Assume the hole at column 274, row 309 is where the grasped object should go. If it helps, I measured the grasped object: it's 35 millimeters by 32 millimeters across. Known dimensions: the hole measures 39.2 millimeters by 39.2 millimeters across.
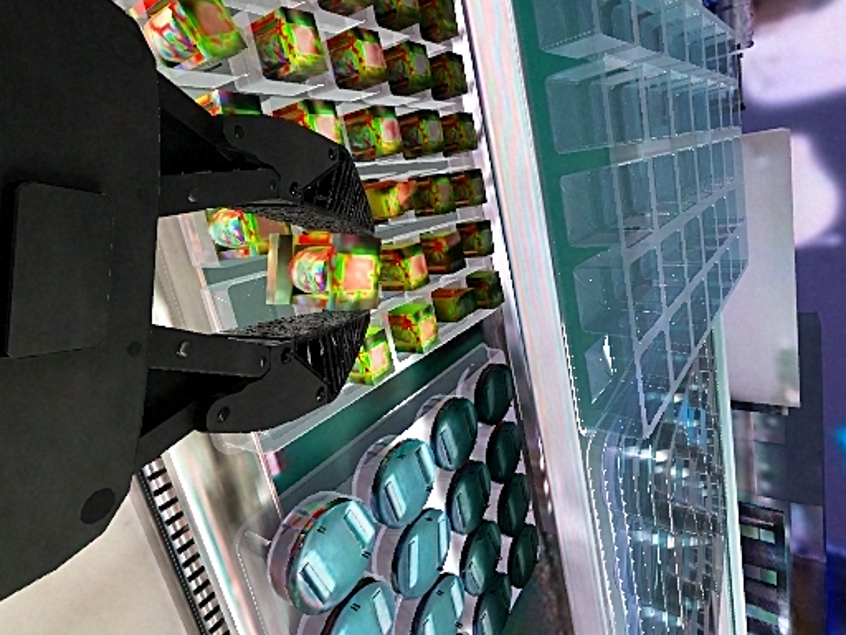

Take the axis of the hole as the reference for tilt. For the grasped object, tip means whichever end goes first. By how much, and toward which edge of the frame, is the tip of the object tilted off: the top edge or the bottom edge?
4° toward the top edge
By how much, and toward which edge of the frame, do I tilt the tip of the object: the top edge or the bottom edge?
4° toward the bottom edge
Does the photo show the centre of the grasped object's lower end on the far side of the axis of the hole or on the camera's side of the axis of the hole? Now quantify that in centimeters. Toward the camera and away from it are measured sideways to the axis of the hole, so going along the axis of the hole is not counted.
Camera's side, 0.82 cm
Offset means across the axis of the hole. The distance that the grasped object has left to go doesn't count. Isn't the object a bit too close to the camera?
Yes
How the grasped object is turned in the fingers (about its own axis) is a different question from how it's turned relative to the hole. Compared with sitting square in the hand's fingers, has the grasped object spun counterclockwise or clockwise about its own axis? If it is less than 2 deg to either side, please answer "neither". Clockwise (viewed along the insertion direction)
neither
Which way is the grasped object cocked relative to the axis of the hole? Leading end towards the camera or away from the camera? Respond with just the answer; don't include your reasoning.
Away
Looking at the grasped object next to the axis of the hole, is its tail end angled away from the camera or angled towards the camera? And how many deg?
Towards, 7 deg
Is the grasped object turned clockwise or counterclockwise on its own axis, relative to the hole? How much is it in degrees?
Clockwise, 16 deg
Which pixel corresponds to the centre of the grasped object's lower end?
(300, 269)
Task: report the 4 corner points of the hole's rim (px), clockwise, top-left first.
(225, 285), (298, 265), (314, 330), (247, 359)
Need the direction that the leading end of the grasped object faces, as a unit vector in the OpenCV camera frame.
[-0.80, -0.02, 0.61]
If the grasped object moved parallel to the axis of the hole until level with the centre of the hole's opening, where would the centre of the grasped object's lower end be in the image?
(260, 271)
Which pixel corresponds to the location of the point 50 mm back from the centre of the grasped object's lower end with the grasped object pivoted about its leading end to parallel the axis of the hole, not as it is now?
(369, 265)
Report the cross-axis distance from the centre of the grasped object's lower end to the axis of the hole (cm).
2.28 cm
